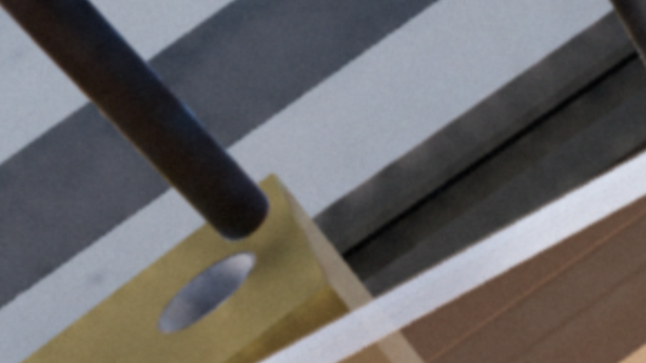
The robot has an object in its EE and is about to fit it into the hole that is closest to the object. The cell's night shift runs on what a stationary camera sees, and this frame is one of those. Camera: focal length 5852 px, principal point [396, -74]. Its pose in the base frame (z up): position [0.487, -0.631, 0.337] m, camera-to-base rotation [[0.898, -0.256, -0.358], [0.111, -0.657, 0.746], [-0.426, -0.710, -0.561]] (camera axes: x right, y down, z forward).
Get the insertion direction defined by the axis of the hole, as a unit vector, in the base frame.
[0.22, -0.22, -0.95]

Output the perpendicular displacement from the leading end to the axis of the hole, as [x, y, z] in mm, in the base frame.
[-6.0, -1.8, -1.0]

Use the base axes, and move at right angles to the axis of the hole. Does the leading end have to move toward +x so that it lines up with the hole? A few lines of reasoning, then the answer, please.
Move to the right ≈ -6.1 mm, along [0.84, 0.54, 0.07]
Move further from the camera ≈ 1.8 mm, along [-0.49, 0.81, -0.31]
x: -6.1 × 0.84 + 1.8 × -0.49 = -6.0 mm
Answer: no

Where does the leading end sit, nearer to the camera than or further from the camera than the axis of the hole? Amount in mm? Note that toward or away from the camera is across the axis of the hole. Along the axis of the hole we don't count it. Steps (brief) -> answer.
Leading end at [253, 226], hole at [206, 292]
Gap along the axis ≈ 2.4 mm
Pushed straight in, it lands at [271, 249]
Its miss has a component of 7.1 px nearer to the camera
Scale that way ≈ 4.0 px/mm
Offset = 7.1 / 4.0 = 1.8 mm
Answer: 1.8 mm nearer

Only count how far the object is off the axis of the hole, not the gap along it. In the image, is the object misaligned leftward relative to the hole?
No

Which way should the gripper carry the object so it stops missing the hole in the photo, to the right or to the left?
It should carry it to the left.

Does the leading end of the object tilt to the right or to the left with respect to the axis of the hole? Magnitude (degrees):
5° right
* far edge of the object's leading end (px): [247, 219]
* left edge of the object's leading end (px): [230, 247]
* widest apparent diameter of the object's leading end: 62 px
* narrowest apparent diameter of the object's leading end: 19 px
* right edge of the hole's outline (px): [250, 257]
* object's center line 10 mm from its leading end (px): [170, 137]
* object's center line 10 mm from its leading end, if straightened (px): [178, 130]
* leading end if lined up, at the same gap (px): [188, 269]
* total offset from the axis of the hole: 6.4 mm
